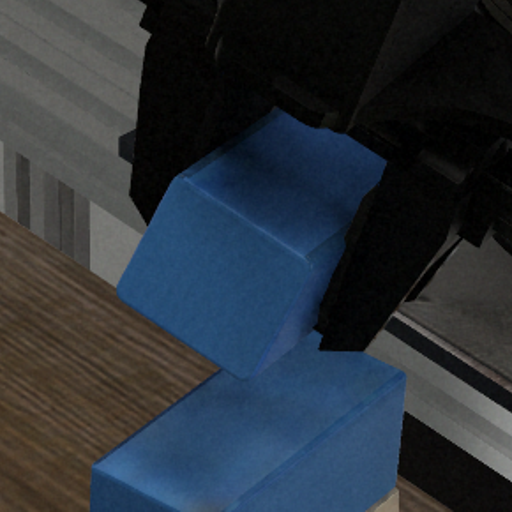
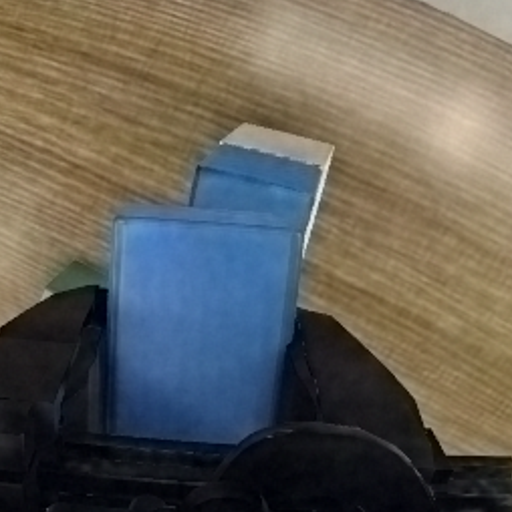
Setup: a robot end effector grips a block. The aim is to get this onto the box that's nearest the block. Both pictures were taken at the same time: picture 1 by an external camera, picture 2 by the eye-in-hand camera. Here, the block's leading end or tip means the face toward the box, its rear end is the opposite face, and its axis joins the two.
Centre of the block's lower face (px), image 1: (253, 285)
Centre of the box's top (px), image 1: (252, 416)
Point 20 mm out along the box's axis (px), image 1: (254, 332)
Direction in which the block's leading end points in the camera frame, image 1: [-0.38, 0.78, 0.50]
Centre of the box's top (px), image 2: (226, 291)
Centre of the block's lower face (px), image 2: (188, 352)
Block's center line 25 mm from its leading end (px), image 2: (188, 398)
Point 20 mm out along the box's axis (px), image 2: (203, 327)
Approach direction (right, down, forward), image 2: [0.34, -0.45, 0.83]
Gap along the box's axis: 31 mm
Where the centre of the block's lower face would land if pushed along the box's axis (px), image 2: (225, 292)
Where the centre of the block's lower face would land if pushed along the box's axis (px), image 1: (250, 416)
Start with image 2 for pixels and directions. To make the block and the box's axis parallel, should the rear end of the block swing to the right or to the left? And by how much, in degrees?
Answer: Left, 17 degrees
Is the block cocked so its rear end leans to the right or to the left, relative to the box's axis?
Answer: Right
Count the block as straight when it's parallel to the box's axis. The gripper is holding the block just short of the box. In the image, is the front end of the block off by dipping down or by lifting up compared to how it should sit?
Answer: down
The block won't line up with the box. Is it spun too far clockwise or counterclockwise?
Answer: It's spun 9° too far counterclockwise.
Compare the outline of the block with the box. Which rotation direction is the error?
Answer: Counterclockwise
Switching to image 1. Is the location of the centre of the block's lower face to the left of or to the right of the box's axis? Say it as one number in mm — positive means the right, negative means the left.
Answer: 0
